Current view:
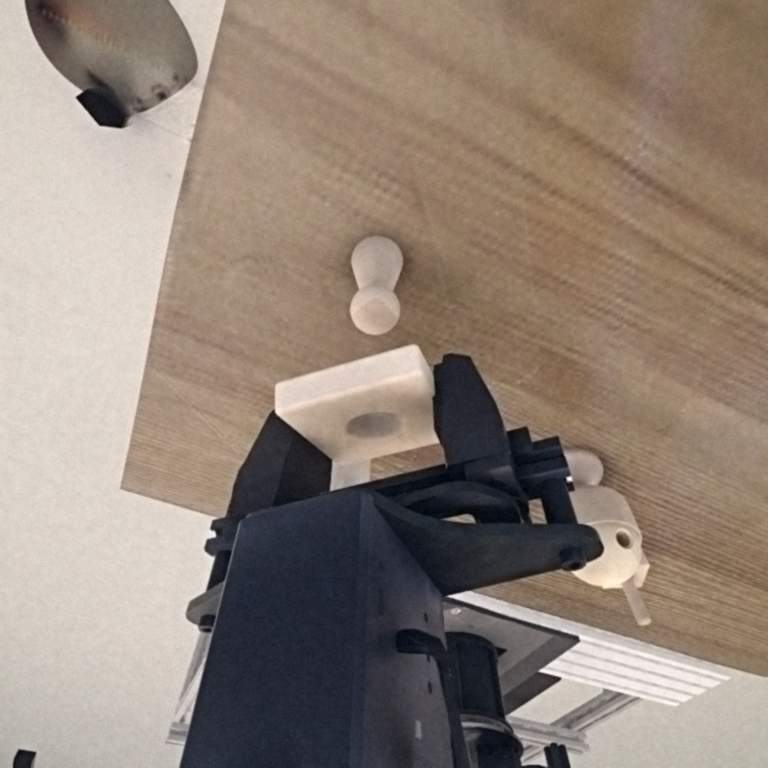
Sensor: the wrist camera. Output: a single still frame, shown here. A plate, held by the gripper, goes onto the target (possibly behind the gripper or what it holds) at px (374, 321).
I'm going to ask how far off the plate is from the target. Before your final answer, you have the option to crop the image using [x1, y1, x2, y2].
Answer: [170, 240, 480, 550]
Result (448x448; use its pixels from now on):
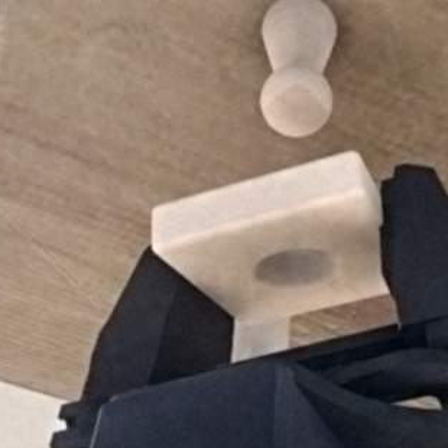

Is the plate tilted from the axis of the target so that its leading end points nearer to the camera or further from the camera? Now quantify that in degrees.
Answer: Nearer, 22.4°

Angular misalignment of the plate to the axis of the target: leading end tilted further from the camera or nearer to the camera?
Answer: Nearer

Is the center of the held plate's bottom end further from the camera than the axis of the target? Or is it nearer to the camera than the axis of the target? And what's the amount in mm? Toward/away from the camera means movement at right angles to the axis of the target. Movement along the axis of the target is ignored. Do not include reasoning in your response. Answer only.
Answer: Further, 3 mm

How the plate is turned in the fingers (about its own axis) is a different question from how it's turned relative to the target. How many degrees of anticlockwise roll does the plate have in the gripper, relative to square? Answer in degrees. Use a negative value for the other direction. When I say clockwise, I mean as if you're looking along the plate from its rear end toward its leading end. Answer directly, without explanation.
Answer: -2.4

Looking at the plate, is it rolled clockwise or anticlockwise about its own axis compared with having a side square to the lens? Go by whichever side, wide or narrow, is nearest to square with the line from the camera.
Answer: Anticlockwise
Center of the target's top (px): [295, 117]
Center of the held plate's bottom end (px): [290, 228]
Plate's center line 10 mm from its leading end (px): [295, 269]
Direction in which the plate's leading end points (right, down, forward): [-0.11, -0.85, 0.52]
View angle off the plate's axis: 60.0°
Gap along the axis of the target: 44 mm
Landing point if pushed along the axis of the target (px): [294, 129]
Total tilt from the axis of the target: 23.5°
